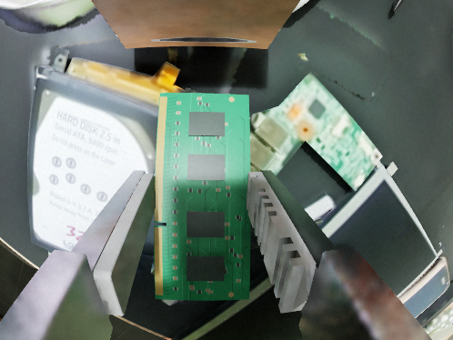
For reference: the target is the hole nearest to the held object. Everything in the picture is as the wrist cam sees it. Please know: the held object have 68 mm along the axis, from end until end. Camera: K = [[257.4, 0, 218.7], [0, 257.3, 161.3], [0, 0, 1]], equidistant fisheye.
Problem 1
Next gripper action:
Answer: Swing the held object's tail end 12° away from the camera, pivoting on its leading end. Then guide it straight in.
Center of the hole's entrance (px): (204, 39)
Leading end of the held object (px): (204, 93)
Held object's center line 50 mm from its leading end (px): (202, 247)
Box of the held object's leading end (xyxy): [160, 92, 248, 96]
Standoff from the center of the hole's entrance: 19.9 mm
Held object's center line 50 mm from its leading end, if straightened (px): (204, 239)
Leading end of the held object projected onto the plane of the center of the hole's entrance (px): (205, 40)
